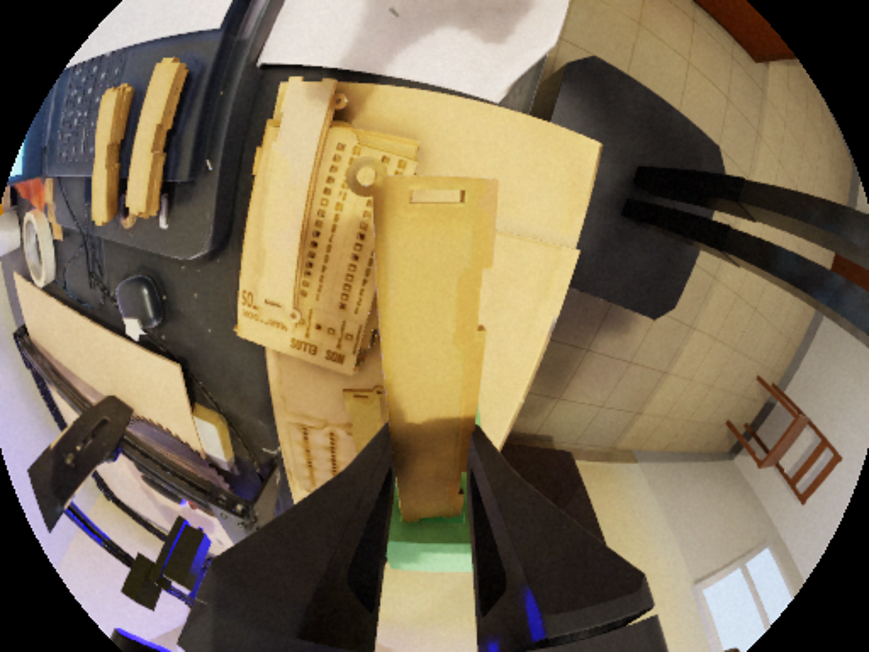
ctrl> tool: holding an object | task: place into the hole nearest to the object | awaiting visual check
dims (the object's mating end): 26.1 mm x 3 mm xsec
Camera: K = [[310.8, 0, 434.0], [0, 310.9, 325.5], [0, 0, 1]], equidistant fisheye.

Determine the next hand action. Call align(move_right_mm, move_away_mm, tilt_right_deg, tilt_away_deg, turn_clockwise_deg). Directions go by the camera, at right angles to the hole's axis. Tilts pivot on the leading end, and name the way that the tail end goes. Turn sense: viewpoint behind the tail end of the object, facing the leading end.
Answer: align(0.6, 0.4, -1, 1, 10)

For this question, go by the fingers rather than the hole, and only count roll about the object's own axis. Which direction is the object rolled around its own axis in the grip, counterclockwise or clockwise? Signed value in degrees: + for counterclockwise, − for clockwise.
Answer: 8.9

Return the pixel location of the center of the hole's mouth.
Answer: (432, 516)

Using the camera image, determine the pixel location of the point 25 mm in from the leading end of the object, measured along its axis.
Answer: (431, 488)

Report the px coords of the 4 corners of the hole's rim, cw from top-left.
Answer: (400, 509), (464, 511), (465, 522), (399, 520)

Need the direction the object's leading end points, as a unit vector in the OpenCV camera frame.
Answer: [-0.01, 0.88, 0.47]

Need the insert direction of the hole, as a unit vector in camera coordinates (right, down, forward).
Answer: [0.00, 0.89, 0.45]

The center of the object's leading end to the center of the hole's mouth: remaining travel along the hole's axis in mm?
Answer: 1 mm

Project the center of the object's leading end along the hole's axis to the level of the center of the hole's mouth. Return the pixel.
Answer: (431, 517)

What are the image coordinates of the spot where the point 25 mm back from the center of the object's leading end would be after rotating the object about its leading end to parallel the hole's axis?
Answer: (430, 487)
